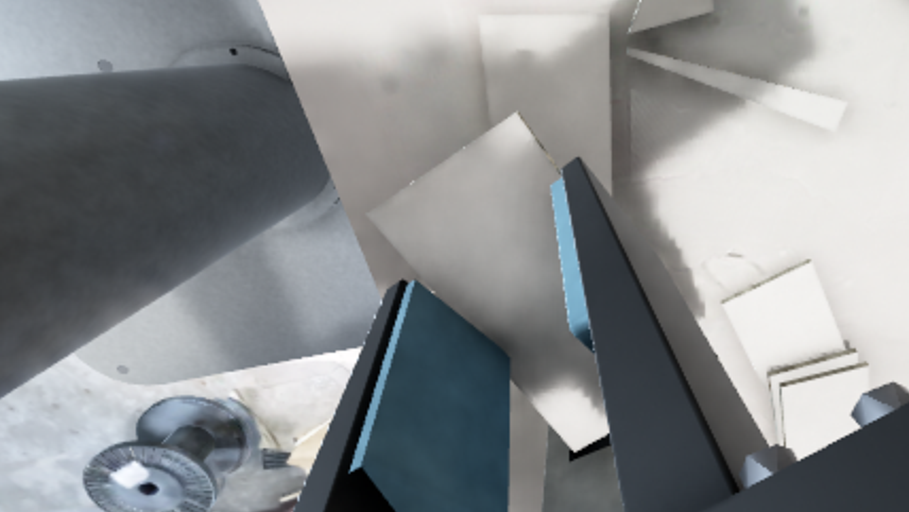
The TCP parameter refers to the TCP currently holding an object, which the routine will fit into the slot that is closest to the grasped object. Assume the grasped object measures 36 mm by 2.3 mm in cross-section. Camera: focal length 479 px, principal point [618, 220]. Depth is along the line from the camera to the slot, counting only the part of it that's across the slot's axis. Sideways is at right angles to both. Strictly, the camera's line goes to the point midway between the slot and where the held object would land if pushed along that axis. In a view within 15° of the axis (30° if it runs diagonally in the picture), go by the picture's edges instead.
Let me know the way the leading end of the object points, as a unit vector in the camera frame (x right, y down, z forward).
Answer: [0.54, 0.79, 0.30]

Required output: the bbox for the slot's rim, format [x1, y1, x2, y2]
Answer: [569, 396, 707, 461]

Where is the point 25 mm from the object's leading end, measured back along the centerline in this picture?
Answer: [578, 338]

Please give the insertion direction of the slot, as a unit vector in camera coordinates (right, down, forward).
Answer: [0.41, 0.84, 0.36]

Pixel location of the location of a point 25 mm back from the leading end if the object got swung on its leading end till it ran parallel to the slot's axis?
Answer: [592, 334]

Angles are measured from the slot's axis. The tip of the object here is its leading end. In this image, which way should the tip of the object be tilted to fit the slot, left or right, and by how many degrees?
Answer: Left, 7 degrees

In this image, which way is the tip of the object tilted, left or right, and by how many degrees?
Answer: Right, 7 degrees

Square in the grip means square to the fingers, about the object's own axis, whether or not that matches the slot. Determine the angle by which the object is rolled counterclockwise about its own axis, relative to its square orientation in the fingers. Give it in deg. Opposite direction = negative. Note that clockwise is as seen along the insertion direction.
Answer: +1

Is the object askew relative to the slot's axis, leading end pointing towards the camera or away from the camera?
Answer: towards

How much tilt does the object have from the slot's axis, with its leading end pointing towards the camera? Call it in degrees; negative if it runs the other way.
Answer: +5

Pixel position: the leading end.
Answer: [637, 413]

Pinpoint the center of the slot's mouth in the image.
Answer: [636, 429]

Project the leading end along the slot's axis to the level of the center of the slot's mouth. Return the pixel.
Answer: [649, 433]

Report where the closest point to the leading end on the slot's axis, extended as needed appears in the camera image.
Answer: [625, 409]

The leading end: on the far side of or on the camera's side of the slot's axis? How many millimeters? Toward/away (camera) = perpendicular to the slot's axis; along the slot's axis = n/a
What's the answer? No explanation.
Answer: 3.6 mm to the camera's side

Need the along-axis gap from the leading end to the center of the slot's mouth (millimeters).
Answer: 7.0
